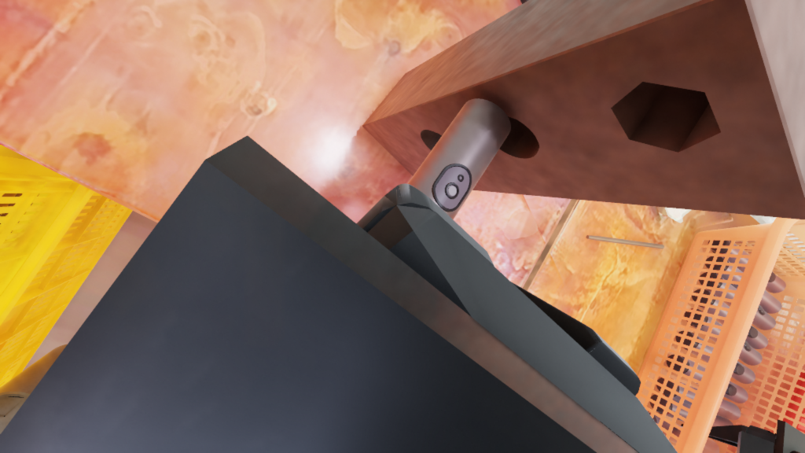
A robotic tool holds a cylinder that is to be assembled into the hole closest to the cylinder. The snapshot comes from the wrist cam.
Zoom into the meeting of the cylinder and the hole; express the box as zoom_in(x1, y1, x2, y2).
zoom_in(350, 30, 560, 240)
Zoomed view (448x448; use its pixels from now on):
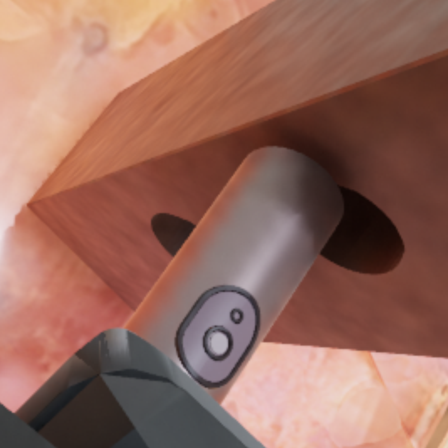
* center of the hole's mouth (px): [342, 229]
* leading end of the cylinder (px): [290, 192]
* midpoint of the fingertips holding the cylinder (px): [108, 437]
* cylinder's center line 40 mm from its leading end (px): [185, 346]
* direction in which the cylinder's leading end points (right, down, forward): [0.55, -0.79, 0.26]
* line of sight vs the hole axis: 60 deg
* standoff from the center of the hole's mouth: 4.8 mm
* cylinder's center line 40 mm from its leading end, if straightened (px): [173, 347]
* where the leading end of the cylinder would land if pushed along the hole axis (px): [304, 174]
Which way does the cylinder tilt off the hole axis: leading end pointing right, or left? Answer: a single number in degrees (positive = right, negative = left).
-3
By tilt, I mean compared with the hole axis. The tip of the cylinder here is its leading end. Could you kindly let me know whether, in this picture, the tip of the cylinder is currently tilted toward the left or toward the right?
The tip is tilted toward the left.
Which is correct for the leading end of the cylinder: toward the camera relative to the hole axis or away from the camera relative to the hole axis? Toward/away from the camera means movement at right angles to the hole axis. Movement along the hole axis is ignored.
toward
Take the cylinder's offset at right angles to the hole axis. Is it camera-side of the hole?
Yes.
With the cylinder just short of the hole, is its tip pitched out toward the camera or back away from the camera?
Back away from the camera
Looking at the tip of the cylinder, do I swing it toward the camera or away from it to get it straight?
Toward
